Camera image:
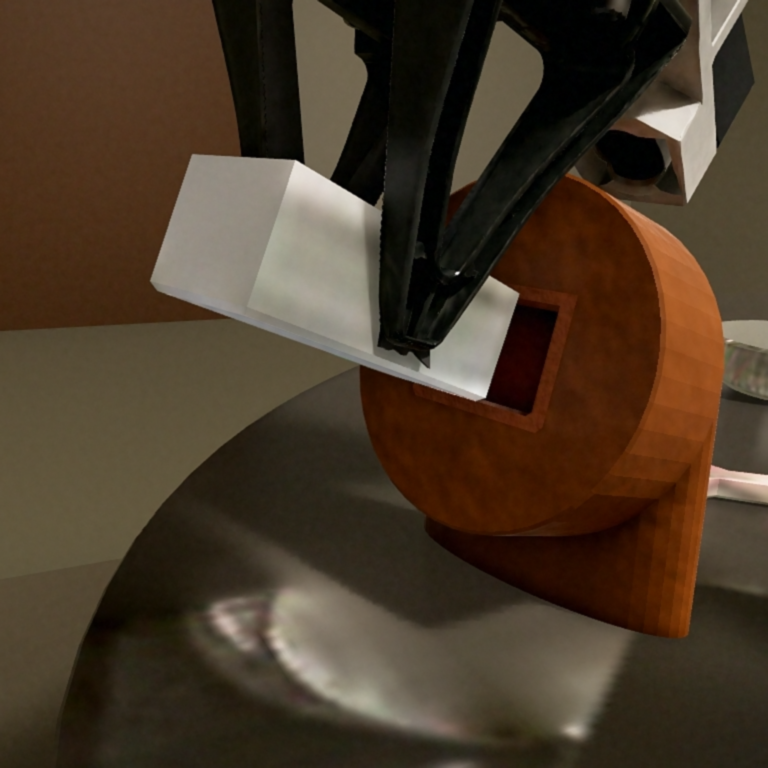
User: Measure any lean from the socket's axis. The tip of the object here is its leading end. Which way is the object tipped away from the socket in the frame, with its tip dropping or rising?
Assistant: dropping

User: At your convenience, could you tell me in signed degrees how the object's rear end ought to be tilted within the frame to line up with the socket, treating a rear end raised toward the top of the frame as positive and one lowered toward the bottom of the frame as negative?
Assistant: -5°

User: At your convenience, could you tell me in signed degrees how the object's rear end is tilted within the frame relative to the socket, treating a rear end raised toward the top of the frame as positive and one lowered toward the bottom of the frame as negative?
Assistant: +5°

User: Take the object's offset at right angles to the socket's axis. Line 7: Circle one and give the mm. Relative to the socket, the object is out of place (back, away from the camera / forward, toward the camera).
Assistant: Back, away from the camera, 3.6 mm

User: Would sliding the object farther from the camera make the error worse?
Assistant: Yes
